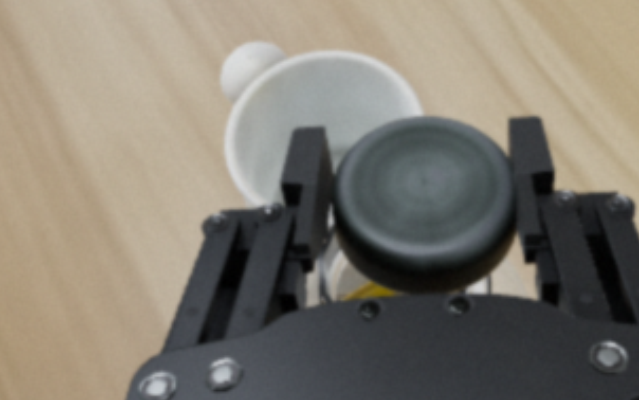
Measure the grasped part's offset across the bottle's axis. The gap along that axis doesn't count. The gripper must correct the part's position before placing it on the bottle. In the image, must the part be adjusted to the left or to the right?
To the left

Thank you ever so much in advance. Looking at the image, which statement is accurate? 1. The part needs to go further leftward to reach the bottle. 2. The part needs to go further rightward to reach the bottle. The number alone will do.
1

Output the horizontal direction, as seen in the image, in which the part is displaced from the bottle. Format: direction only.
right

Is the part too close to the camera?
No.

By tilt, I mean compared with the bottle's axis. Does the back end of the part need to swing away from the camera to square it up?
No

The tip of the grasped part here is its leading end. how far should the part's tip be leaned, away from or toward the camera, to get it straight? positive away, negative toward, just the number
+10°
